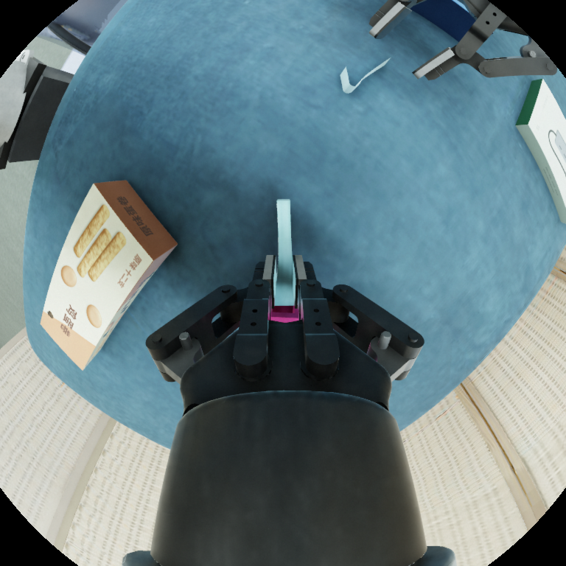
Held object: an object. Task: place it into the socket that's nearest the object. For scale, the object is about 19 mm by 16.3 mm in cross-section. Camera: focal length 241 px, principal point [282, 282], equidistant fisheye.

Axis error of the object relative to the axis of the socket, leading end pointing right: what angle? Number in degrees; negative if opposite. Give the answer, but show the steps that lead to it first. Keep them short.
Leading end at [283, 299]
50 mm back along its center line: [281, 236]
If it were straight, that would be at [287, 236]
The difference has a component of 5.6 px left
At about 1.42 px/mm, that's 5.6 / 1.42 = 3.9 mm
Its tail end leans asin(3.9 / 50) = 4° that way, so its leading end points right
=> 4

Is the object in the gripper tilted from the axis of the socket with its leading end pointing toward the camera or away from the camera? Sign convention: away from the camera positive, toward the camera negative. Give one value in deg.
-1

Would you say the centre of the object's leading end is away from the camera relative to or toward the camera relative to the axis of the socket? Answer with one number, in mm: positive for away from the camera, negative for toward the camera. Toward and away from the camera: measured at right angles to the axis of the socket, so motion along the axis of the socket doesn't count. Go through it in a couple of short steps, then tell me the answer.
Leading end at [283, 299], socket at [283, 306]
Gap along the axis ≈ 4.4 mm
Pushed straight in, it lands at [282, 304]
Its miss has a component of 1.2 px away from the camera
Scale that way ≈ 0.62 px/mm
Offset = 1.2 / 0.62 = 1.9 mm
=> 1.9

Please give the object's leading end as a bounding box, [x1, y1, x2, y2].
[272, 294, 294, 305]

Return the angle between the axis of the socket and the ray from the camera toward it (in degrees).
61 degrees

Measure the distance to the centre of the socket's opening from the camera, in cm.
18.8 cm

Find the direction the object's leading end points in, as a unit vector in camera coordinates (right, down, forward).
[0.02, 0.92, 0.39]

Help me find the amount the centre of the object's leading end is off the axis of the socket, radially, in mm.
2.0 mm
